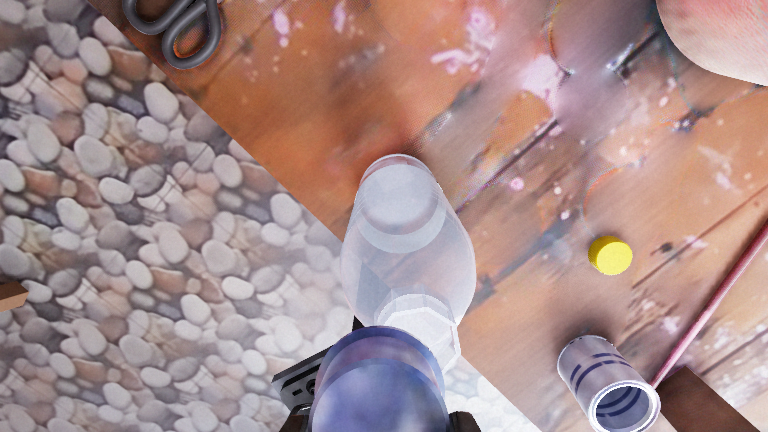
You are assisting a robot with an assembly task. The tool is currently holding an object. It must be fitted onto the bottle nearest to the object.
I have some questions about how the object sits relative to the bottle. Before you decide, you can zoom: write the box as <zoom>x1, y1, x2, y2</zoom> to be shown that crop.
<zoom>230, 122, 540, 432</zoom>
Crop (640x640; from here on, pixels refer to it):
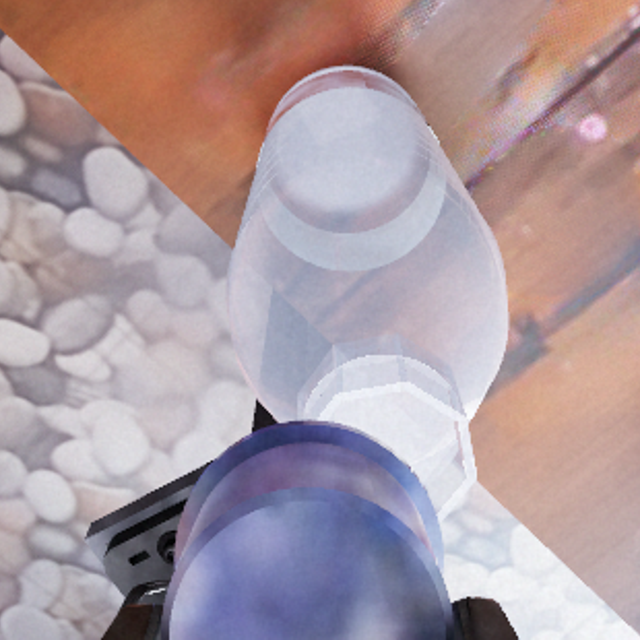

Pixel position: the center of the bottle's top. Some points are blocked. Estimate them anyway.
[387, 463]

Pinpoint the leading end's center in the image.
[309, 551]

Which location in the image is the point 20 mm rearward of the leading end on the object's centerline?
[307, 638]

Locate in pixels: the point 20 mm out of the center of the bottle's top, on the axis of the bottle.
[399, 554]

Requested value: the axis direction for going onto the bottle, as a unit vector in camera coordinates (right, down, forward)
[0.00, -0.28, 0.96]

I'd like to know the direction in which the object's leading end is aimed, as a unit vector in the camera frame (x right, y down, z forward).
[0.00, -0.02, 1.00]

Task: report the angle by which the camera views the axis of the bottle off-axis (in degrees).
33.8°

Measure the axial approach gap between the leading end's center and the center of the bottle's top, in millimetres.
21.6 mm

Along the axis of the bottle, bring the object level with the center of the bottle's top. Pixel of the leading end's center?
[311, 452]

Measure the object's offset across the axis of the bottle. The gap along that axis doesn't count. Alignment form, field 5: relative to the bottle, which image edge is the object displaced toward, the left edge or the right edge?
Left edge

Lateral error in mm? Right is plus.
-11.3 mm

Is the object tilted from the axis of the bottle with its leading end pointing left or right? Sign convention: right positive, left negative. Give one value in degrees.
-1.1

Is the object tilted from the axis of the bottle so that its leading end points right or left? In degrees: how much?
left, 1.1°

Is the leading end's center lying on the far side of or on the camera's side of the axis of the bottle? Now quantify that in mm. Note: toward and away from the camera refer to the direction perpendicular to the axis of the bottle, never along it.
camera's side, 2.4 mm

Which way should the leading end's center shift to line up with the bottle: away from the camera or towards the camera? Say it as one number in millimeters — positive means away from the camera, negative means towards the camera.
2.4

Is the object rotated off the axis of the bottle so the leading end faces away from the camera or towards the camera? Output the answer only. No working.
away

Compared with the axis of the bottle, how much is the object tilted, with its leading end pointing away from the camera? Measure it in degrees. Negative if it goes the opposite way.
14.9
